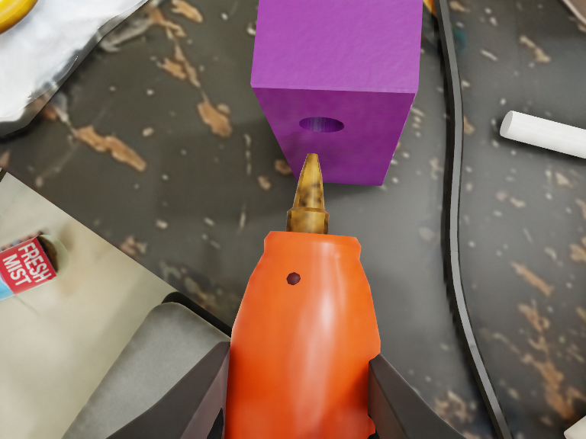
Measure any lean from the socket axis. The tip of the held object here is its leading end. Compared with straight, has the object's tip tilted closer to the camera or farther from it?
Closer to the camera.
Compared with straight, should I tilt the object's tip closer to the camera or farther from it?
Farther from the camera.
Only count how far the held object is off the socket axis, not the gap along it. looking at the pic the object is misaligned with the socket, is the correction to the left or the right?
to the right
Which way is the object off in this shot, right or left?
It's off to the left.
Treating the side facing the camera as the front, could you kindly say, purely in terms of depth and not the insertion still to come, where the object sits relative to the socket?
In front of it
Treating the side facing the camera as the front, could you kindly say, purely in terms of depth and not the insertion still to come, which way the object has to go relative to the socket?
Toward the back
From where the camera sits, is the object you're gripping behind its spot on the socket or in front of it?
In front
